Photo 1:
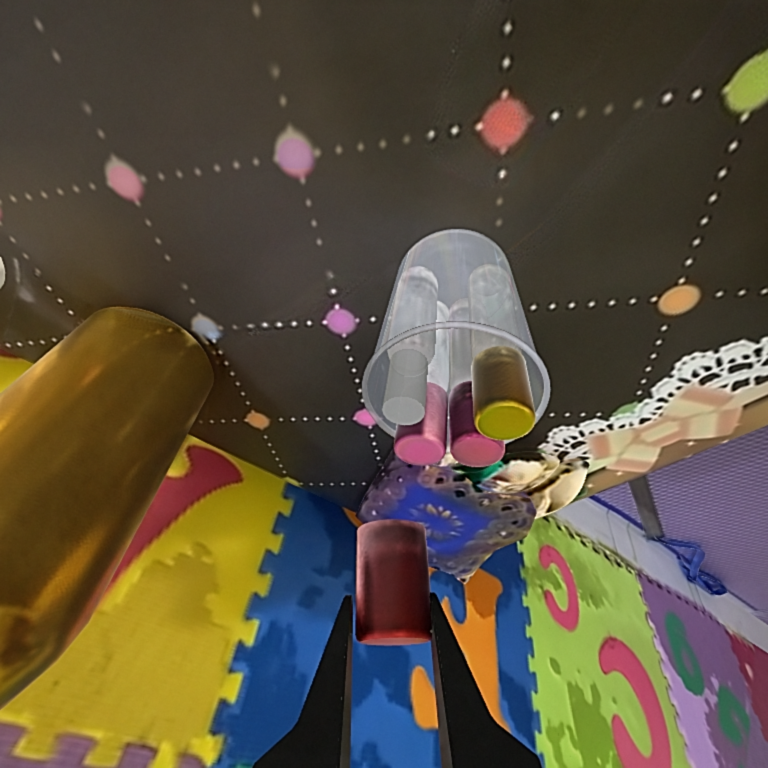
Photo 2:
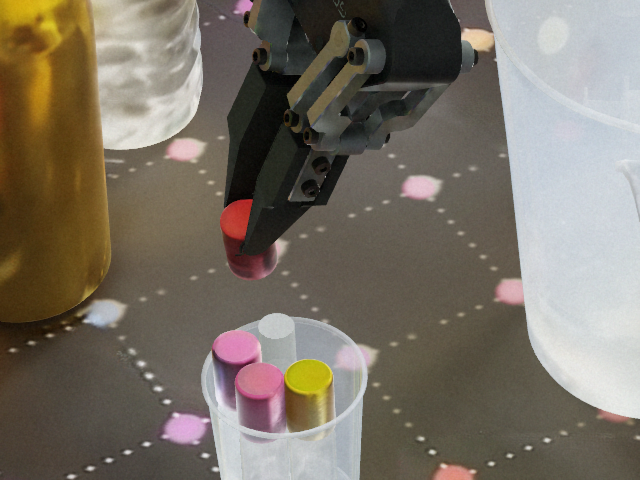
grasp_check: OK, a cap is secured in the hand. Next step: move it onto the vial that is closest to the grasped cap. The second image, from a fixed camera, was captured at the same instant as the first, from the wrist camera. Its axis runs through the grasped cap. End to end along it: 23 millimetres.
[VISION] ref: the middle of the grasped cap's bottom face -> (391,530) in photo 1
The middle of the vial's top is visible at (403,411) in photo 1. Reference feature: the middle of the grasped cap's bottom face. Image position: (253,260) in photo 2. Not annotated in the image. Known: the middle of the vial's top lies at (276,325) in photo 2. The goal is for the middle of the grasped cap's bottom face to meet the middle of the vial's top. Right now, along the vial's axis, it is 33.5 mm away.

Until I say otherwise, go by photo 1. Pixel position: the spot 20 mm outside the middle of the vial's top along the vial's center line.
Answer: (396,469)
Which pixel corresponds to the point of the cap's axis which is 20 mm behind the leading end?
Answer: (394,623)
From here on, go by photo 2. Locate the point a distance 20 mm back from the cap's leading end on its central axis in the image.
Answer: (245,224)
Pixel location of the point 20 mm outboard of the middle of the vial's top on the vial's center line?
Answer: (273,284)
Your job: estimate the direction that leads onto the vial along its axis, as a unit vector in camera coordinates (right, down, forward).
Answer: [0.03, 0.73, 0.68]
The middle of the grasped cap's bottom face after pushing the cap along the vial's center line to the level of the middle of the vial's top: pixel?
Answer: (258,331)
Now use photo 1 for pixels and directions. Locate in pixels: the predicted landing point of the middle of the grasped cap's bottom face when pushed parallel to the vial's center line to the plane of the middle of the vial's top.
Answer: (402,425)
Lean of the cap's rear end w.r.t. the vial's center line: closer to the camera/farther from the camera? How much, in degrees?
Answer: Farther, 7 degrees
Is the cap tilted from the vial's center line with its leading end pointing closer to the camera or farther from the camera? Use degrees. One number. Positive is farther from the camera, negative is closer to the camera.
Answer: -7
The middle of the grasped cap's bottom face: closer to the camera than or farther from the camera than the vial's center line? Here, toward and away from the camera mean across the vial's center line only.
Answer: Farther
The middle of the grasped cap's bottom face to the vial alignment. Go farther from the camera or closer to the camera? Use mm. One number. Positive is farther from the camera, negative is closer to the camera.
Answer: -6.6
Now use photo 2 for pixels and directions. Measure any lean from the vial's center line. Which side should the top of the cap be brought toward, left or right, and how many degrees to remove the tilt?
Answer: Right, 5°
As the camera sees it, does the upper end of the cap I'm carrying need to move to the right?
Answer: Yes
